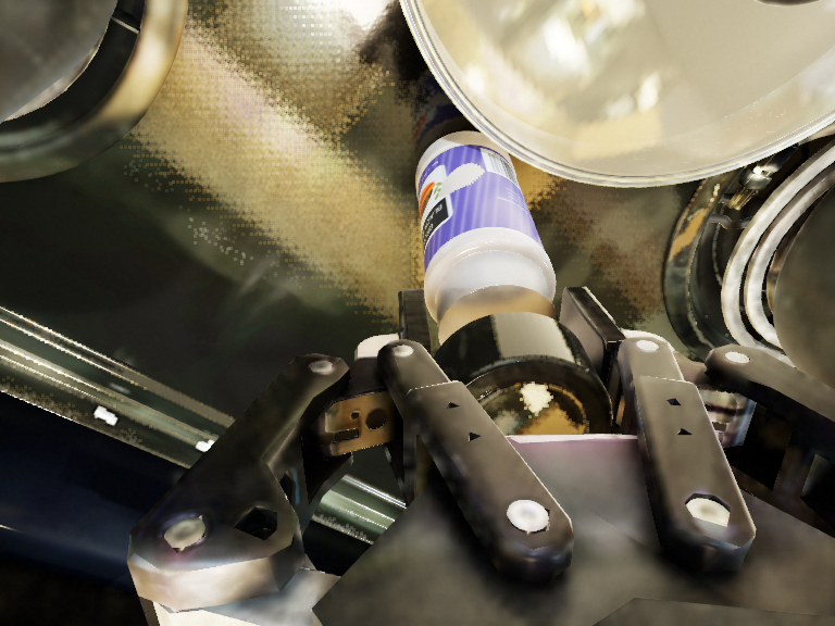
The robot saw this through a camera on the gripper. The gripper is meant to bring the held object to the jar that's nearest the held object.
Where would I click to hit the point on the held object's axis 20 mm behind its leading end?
[522, 431]

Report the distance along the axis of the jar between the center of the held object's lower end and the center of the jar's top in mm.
25.6 mm

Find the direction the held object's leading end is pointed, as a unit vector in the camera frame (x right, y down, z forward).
[-0.04, -0.50, 0.86]

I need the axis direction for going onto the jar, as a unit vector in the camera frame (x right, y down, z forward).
[-0.03, -0.67, 0.75]

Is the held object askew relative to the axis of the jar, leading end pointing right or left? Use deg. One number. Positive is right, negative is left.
-3

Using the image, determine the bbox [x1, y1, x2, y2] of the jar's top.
[438, 285, 558, 372]

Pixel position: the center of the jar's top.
[498, 332]

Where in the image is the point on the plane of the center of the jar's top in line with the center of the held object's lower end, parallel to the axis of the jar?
[494, 317]

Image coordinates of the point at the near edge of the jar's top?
[488, 286]

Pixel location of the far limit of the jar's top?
[506, 371]

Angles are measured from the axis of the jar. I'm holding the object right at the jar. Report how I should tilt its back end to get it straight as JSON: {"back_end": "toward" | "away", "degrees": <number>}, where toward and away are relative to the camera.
{"back_end": "away", "degrees": 11}

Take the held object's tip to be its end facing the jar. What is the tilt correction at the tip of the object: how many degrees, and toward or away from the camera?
11° toward the camera

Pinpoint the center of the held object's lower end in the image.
[507, 380]

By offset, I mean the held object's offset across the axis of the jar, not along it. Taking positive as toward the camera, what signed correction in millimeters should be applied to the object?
-6.5 mm

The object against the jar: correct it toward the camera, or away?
away

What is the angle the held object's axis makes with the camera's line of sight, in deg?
39°
